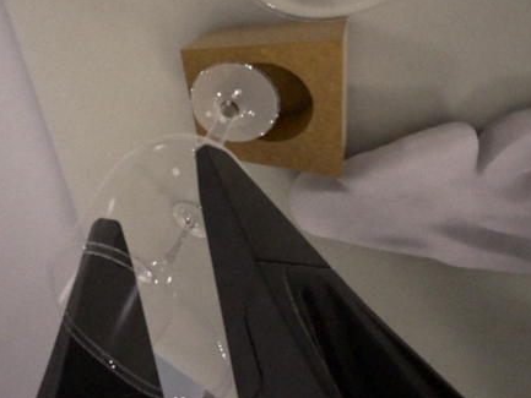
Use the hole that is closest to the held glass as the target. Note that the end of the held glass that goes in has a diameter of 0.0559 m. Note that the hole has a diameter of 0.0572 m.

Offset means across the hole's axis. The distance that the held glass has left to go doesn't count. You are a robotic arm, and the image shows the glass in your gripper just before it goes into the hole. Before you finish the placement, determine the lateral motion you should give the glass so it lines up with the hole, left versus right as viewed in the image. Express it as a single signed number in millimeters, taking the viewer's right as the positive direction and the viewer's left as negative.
+17 mm
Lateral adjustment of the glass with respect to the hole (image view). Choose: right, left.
Right
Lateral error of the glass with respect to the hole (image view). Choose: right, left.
Left
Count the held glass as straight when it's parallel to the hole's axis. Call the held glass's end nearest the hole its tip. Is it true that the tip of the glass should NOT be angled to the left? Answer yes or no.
yes
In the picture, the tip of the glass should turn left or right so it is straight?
right
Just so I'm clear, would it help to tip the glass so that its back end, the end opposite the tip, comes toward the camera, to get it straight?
No
